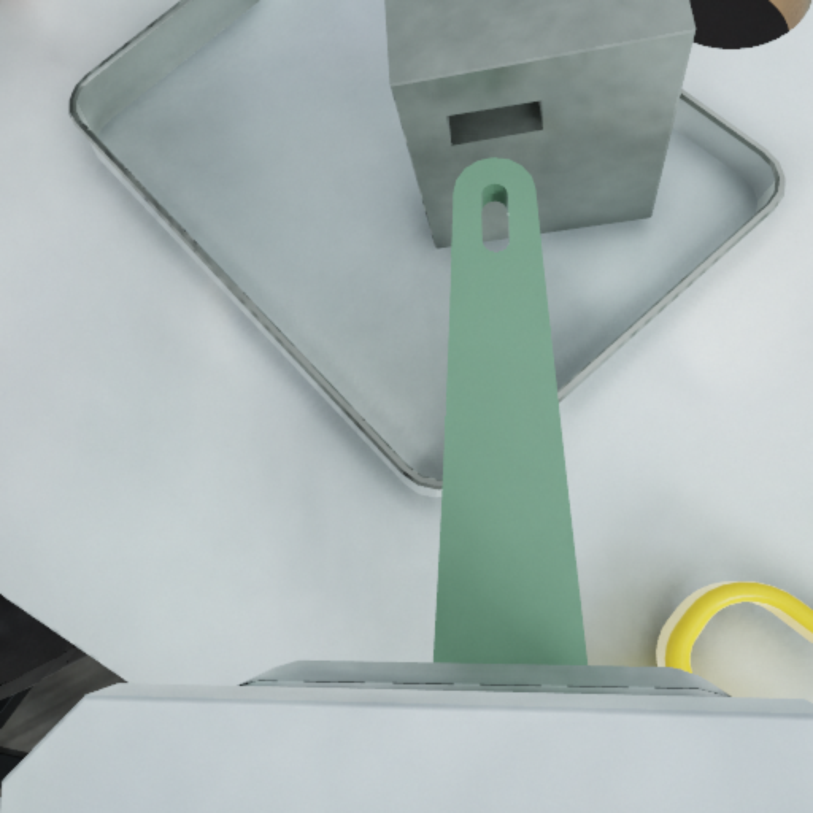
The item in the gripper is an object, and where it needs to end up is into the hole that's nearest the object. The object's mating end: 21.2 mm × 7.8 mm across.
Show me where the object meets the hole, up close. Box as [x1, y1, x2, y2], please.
[170, 20, 660, 510]
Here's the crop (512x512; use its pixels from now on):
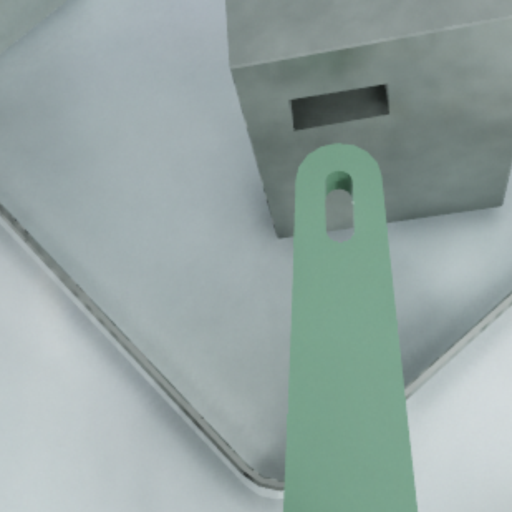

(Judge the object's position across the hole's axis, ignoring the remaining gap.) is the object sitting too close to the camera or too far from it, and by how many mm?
too close to the camera, 1.7 mm

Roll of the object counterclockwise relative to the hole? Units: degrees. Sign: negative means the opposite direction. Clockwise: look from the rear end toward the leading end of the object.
-4

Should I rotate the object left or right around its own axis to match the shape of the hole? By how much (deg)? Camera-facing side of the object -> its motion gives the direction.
Left, 4°

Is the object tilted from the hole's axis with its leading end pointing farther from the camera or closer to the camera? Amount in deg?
Farther, 1°

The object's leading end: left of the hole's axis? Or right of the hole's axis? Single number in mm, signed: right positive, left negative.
-1.9

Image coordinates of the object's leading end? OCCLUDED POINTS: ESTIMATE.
(337, 153)

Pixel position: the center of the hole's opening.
(339, 107)

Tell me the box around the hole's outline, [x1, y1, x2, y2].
[287, 82, 389, 130]

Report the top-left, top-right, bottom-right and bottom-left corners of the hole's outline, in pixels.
(287, 100), (388, 82), (389, 115), (293, 130)

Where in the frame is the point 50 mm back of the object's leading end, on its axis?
(343, 334)

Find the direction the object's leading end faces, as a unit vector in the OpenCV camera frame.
[0.01, -0.94, 0.33]

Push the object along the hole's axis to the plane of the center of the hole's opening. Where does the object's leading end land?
(331, 104)

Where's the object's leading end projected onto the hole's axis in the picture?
(345, 156)
